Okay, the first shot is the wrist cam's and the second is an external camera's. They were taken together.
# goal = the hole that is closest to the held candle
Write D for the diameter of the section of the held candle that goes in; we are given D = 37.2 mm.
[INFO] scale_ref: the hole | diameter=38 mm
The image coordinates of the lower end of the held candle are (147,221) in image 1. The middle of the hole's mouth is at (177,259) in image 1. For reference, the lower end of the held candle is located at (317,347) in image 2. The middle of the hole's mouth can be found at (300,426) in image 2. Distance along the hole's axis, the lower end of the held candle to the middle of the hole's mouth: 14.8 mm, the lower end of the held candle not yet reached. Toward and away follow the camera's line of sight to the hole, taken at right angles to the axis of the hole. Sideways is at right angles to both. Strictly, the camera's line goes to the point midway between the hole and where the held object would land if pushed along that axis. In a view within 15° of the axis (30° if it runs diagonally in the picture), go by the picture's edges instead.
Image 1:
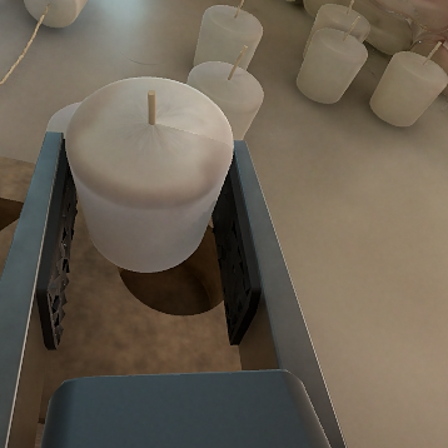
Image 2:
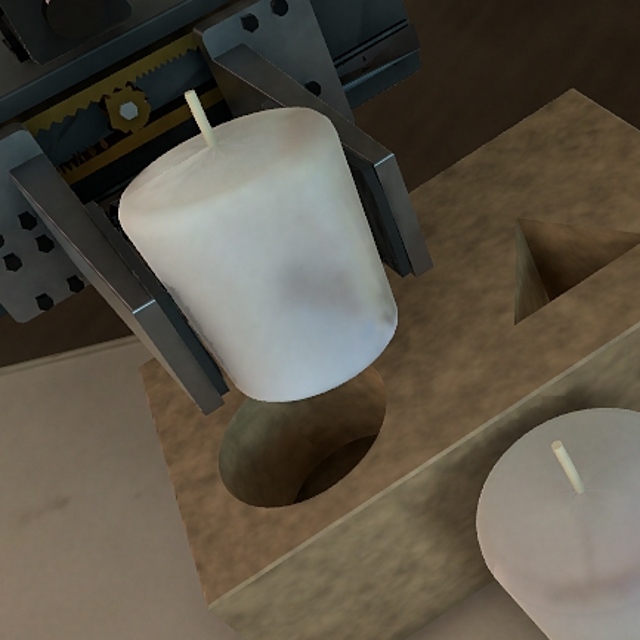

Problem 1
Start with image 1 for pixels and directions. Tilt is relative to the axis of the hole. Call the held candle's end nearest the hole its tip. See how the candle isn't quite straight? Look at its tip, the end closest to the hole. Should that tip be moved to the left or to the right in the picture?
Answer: Left

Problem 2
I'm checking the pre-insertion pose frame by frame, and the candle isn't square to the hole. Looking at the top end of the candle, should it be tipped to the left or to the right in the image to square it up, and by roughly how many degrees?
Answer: To the right, about 6.0°

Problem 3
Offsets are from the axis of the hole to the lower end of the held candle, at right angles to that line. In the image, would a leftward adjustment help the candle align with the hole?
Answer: No

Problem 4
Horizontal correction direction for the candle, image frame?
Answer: right

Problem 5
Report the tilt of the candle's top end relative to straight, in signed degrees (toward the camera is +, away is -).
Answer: +8.7°

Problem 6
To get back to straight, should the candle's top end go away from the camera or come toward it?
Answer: Away
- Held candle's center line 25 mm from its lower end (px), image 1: (149,169)
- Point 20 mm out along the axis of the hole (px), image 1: (192,220)
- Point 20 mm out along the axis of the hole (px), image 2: (248,363)
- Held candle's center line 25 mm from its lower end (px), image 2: (259,234)
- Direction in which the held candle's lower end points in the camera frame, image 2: [0.31, 0.73, 0.61]
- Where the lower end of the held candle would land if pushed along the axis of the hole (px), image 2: (352,394)
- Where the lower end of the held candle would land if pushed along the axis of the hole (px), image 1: (139,250)

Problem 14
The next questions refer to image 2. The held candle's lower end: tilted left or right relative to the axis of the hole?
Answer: Left

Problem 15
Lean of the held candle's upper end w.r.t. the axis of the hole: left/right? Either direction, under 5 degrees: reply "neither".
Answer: Right

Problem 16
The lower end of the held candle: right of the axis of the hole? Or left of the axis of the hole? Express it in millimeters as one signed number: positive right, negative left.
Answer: +12.1

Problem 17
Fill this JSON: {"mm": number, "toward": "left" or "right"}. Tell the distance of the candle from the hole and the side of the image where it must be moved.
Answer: {"mm": 12.1, "toward": "left"}
